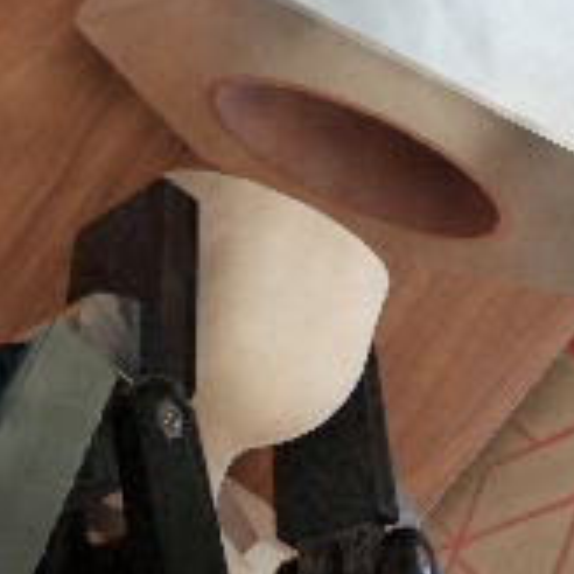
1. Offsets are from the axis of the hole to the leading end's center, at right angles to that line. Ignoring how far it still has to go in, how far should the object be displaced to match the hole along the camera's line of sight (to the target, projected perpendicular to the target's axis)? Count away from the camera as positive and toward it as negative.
-18.9 mm
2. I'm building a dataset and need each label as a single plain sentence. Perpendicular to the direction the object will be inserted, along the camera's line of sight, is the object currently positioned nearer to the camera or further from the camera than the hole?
It is positioned further from the camera.
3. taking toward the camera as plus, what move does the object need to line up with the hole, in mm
+18.9 mm
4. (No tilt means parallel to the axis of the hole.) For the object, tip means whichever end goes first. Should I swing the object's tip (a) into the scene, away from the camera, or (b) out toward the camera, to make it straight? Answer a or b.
b
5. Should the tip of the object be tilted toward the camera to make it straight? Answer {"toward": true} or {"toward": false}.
{"toward": true}
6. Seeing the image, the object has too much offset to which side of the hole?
The left
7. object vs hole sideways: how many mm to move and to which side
7.3 mm, right
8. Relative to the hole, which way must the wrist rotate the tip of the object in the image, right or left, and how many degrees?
Right, 2 degrees
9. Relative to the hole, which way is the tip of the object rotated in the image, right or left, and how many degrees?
Left, 2 degrees
